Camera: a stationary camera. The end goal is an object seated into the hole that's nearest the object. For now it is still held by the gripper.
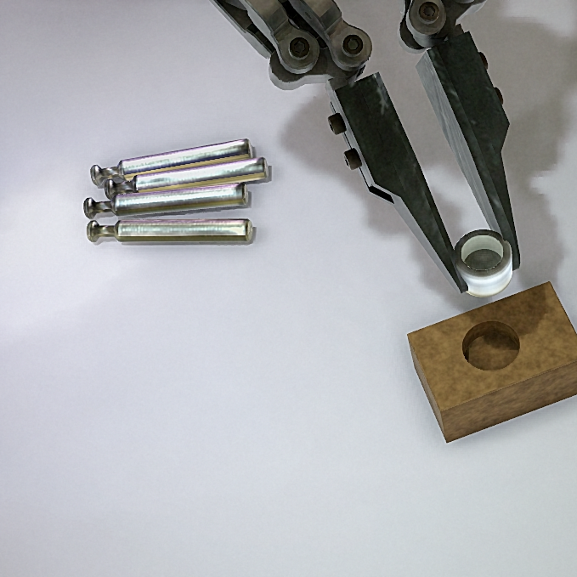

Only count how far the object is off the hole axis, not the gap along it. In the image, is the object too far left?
No
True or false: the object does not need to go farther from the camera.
True
